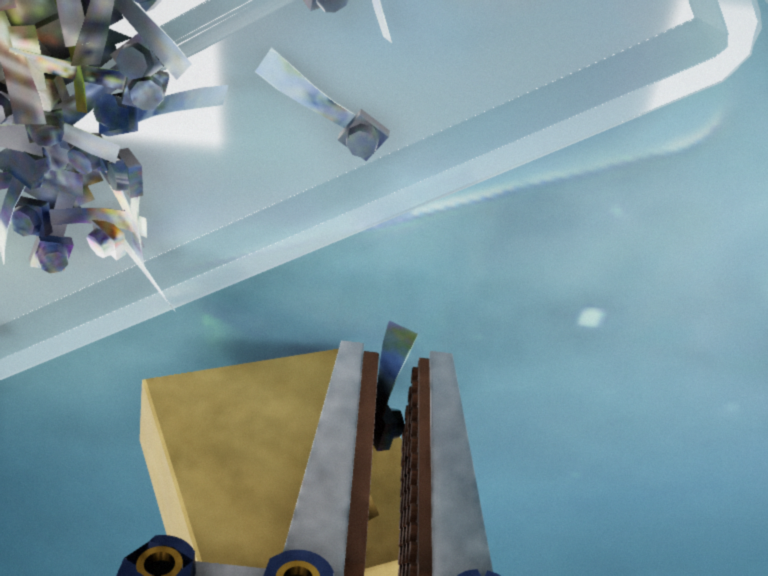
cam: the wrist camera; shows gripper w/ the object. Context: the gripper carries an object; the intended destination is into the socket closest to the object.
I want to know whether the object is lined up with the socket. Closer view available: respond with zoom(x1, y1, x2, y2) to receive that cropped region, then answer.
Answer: zoom(250, 236, 590, 576)
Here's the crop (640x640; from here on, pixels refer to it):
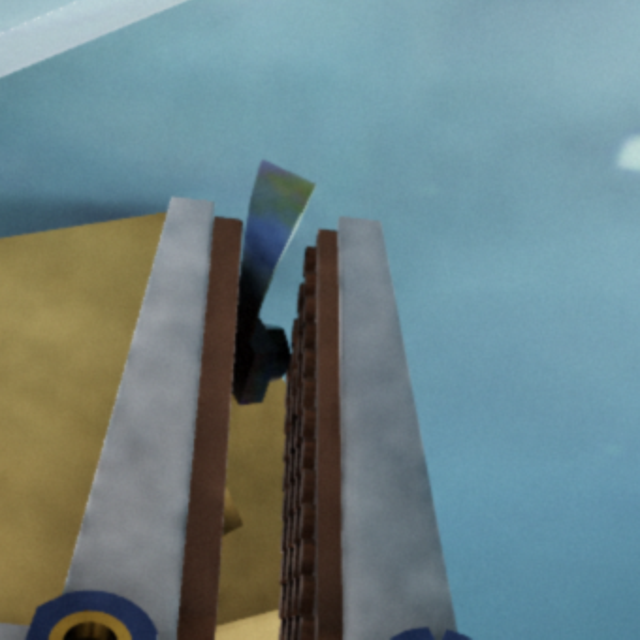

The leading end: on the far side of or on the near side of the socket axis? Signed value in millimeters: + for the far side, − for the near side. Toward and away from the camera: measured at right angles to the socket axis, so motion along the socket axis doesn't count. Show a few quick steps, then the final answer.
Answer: Leading end at [247, 378], socket at [178, 497]
Gap along the axis ≈ 16.5 mm
Pushed straight in, it lands at [219, 473]
Its miss has a component of 34.4 px to the far side
Scale that way ≈ 7.1 px/mm
Offset = 34.4 / 7.1 = 4.8 mm
Answer: 4.8

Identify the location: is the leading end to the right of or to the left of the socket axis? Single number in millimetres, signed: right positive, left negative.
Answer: 3.7

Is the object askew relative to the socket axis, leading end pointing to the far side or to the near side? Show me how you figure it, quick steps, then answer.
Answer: Leading end at [247, 378]
20 mm back along its center line: [289, 238]
If it were straight, that would be at [285, 248]
The difference has a component of 10.8 px to the far side
At about 6.78 px/mm, that's 10.8 / 6.78 = 1.6 mm
Its tail end leans asin(1.6 / 20) = 5° that way, so its leading end points to the near side
Answer: near side

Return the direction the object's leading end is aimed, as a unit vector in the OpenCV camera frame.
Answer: [-0.21, 0.80, 0.56]

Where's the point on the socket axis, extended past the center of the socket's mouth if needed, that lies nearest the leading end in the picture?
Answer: [204, 402]
